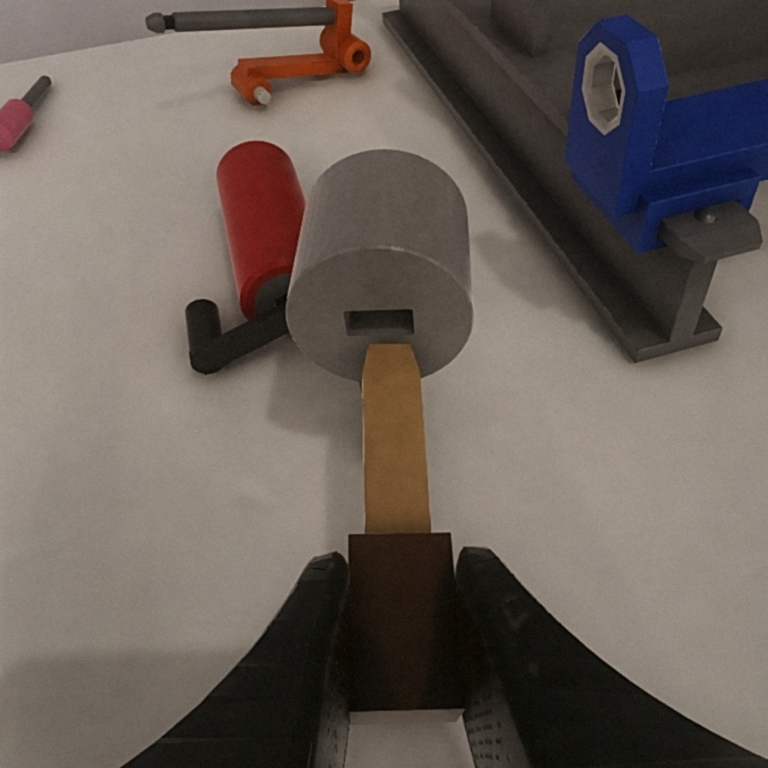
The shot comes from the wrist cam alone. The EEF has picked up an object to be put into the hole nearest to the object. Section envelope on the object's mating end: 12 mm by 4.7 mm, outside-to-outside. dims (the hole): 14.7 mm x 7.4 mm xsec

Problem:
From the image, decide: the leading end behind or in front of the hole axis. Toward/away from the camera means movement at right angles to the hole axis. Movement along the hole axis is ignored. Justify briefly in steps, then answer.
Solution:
Leading end at [389, 345], hole at [379, 323]
Gap along the axis ≈ 2.2 mm
Pushed straight in, it lands at [389, 338]
Its miss has a component of 15.0 px away from the viewer
Scale that way ≈ 3.33 px/mm
Offset = 15.0 / 3.33 = 4.5 mm
Answer: Behind
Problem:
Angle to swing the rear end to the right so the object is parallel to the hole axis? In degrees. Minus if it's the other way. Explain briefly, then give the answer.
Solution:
Leading end at [389, 345]
50 mm back along its center line: [399, 570]
If it were straight, that would be at [378, 554]
The difference has a component of 22.3 px to the right
At about 5.76 px/mm, that's 22.3 / 5.76 = 3.9 mm
Its rear end leans asin(3.9 / 50) = 4° that way, so its leading end points to the left
Answer: -4
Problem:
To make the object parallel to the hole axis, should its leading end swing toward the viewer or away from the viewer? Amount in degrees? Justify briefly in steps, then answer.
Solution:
If it were straight, the object would be seen about 45° from end-on
It's seen about 53° from end-on
Its rear end leans 53 - 45 = 8° away from the viewer, so its leading end points toward the viewer
Answer: 8° away
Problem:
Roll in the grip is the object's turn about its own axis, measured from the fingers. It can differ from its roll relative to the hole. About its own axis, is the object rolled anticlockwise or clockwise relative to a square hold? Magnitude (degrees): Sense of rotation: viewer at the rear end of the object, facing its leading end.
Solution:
3° clockwise
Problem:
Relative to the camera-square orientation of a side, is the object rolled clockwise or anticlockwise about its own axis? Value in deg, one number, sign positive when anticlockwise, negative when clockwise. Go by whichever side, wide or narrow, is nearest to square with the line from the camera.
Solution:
-4
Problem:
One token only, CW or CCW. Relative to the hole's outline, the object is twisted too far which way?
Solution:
CW
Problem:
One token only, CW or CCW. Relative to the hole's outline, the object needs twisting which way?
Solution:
CCW
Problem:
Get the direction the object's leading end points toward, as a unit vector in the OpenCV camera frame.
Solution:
[-0.03, -0.83, 0.56]
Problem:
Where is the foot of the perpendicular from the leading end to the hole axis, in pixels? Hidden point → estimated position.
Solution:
[378, 330]
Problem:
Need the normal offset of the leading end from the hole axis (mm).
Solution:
5.1
